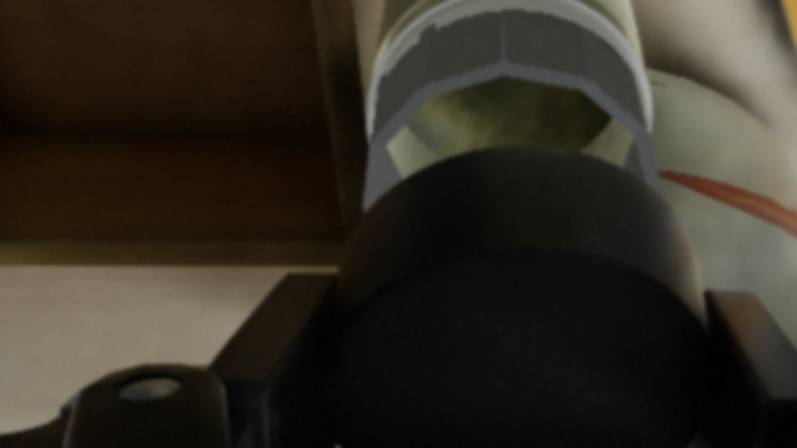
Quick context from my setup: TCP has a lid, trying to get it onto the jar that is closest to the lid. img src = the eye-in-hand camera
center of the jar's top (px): (514, 201)
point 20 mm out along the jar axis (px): (517, 290)
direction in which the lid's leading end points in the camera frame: [-0.06, -0.70, 0.71]
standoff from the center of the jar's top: 17 mm
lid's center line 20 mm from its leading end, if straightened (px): (522, 407)
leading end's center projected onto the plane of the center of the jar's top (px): (516, 225)
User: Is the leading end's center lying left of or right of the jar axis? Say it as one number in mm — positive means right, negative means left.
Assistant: 0
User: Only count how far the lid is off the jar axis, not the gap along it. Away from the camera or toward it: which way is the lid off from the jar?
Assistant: away
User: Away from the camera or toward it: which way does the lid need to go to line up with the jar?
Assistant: toward
